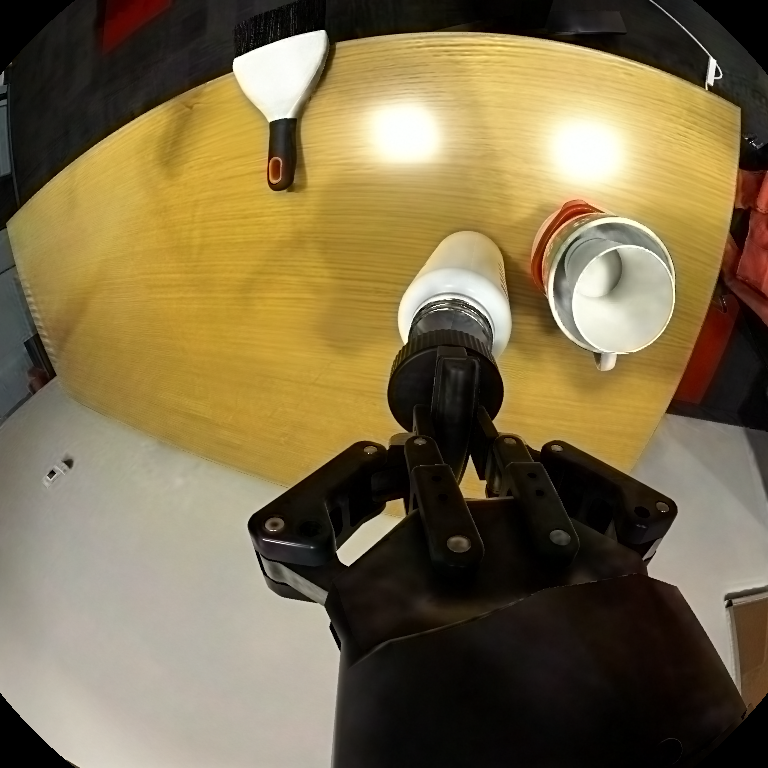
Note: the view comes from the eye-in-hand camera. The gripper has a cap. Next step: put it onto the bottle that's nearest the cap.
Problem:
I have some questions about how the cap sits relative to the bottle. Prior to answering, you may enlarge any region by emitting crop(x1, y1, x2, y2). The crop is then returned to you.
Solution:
crop(310, 260, 530, 480)
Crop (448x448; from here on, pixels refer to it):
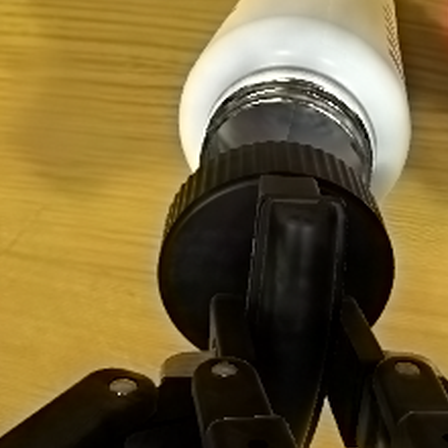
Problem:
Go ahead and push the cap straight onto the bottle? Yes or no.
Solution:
No. Swing the cap's back end 10° left and 4° away from the camera, pivoting on its leading end. Move the cap 2 mm left and 6 mm toward the camera. Then guide it straight on.
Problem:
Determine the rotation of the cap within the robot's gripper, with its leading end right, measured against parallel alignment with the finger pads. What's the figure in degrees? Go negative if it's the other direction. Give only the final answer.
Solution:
4
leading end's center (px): (273,241)
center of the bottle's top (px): (282,177)
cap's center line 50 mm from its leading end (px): (282,345)
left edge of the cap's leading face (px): (164,222)
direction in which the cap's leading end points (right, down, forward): [0.10, -0.54, 0.84]
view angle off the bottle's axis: 29°
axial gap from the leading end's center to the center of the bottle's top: 29 mm
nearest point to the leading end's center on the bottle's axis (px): (270,221)
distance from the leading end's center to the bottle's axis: 7 mm
